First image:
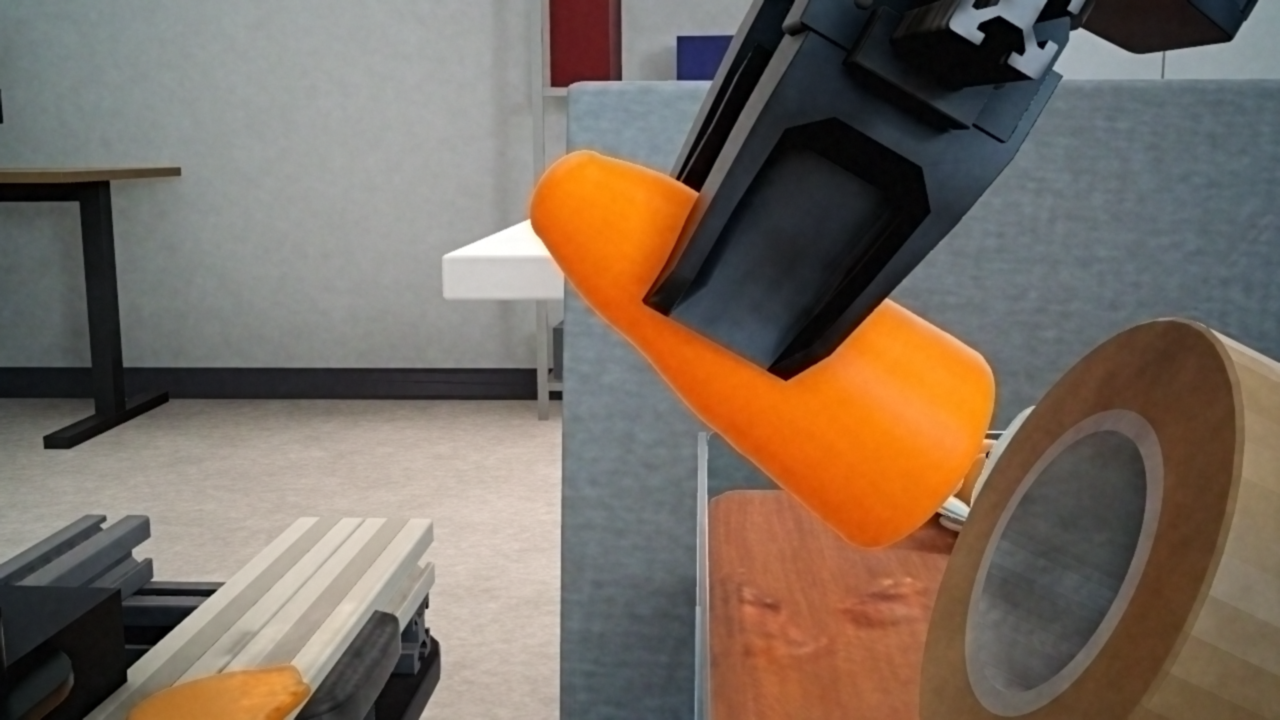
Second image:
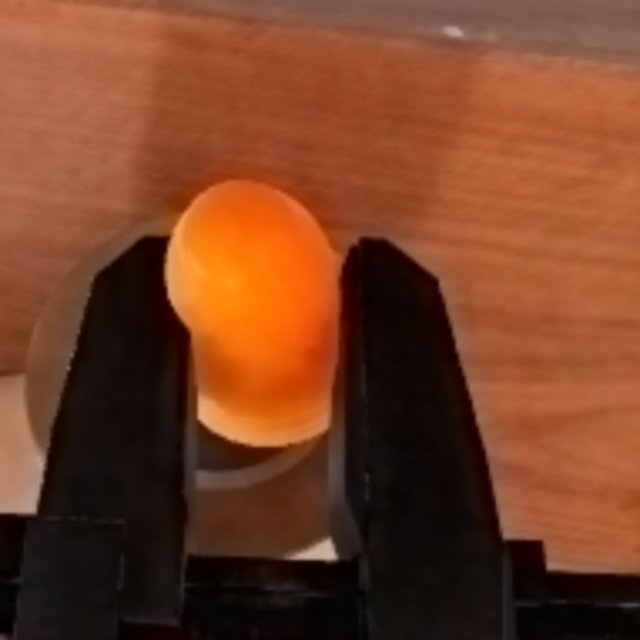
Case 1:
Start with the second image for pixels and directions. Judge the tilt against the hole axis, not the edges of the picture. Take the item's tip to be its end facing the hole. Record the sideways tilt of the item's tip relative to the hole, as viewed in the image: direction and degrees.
Right, 8°
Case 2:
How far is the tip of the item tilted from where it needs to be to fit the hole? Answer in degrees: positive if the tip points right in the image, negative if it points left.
+8°
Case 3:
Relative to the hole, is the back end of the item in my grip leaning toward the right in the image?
No
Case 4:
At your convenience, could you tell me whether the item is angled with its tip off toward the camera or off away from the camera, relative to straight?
Away
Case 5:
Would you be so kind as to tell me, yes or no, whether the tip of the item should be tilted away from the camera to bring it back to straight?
No
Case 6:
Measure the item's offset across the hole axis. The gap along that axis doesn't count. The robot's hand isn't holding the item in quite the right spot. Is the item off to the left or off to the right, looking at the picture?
It's off to the right.
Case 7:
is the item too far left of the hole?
no
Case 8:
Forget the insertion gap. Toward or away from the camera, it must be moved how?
Away from the camera
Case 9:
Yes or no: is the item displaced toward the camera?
Yes
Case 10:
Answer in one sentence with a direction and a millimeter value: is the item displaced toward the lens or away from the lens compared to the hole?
It is displaced 3 mm toward the lens.
